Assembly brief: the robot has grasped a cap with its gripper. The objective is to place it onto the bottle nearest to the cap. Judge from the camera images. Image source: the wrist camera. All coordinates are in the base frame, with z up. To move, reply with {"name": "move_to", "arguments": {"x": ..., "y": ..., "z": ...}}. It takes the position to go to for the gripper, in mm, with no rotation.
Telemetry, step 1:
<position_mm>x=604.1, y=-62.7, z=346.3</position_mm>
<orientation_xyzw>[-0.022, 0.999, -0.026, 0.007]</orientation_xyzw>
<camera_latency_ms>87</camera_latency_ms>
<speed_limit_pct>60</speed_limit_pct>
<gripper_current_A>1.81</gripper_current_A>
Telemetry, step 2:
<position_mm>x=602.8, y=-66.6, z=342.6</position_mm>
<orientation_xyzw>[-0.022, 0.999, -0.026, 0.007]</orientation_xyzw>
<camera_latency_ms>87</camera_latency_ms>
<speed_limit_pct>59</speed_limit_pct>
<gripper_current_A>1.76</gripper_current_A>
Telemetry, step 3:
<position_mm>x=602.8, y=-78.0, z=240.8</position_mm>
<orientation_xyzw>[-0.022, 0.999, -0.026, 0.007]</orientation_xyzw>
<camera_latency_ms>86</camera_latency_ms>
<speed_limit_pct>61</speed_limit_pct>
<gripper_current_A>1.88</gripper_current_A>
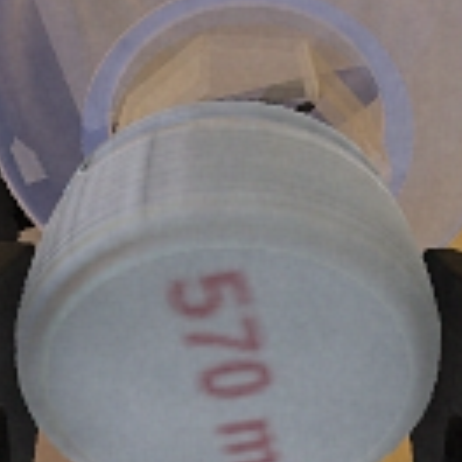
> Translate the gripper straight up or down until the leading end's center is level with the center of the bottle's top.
{"name": "move_to", "arguments": {"x": 602.8, "y": -78.0, "z": 238.9}}

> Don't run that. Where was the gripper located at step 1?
x=604.1, y=-62.7, z=346.3
